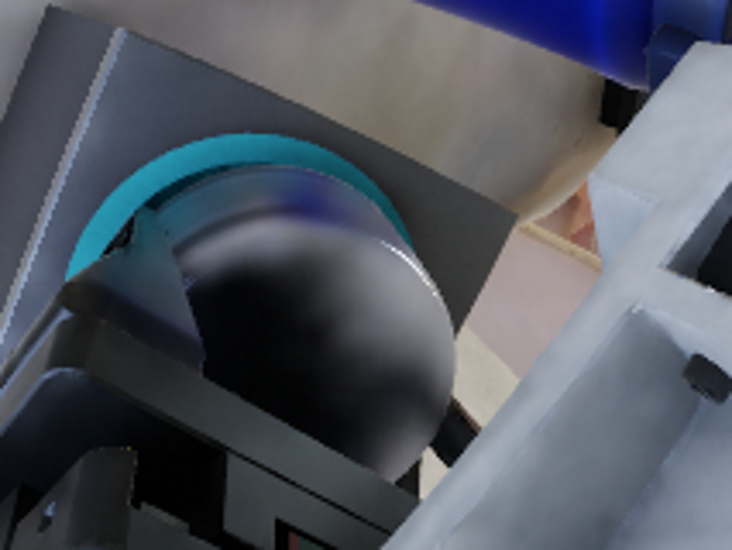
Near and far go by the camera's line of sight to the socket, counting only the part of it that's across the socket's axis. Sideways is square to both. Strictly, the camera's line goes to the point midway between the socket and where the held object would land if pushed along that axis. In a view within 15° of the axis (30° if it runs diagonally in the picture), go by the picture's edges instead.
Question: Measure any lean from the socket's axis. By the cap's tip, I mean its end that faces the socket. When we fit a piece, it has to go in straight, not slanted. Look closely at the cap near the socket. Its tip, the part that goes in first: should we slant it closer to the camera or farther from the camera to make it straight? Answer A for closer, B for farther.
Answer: B

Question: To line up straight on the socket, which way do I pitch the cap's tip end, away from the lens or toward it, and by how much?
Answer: Away from the lens, 4°

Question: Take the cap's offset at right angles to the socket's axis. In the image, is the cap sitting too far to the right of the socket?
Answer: Yes

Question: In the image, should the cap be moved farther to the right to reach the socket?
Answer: No

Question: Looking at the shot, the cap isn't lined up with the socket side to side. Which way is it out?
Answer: Right

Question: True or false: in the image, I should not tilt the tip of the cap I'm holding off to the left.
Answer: False

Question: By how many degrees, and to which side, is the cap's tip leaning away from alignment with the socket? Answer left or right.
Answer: 5 degrees, right

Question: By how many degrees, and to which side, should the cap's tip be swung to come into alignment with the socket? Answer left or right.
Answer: 5 degrees, left
